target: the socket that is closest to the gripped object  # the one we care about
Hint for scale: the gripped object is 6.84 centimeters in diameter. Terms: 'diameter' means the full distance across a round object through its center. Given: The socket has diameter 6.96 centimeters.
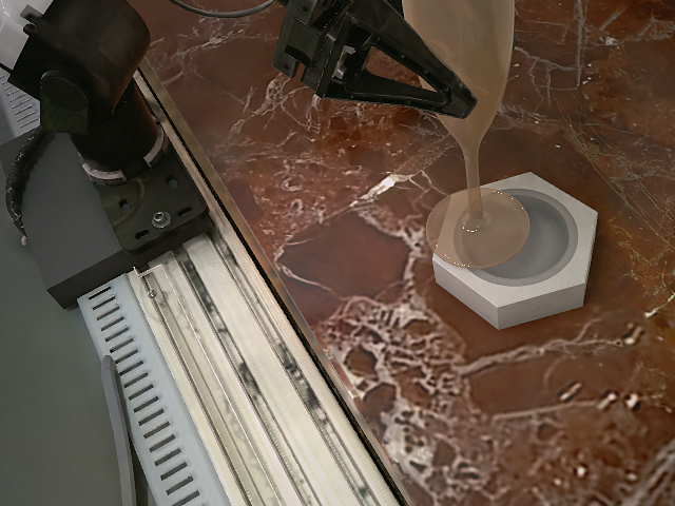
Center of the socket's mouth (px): [514, 235]
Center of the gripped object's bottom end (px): [477, 228]
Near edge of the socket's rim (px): [517, 278]
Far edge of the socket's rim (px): [511, 194]
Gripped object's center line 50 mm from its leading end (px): [472, 177]
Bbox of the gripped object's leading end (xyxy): [426, 189, 529, 269]
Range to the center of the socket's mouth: 53.6 cm
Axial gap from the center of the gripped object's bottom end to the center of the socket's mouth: 5.5 mm
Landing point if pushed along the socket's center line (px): [477, 233]

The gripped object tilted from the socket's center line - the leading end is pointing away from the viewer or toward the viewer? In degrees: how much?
Toward, 1 degree

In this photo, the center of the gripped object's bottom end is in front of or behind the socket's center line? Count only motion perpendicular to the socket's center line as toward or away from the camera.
Behind

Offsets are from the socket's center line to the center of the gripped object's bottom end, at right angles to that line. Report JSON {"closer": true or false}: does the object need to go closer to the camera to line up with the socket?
{"closer": true}
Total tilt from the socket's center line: 1 degree
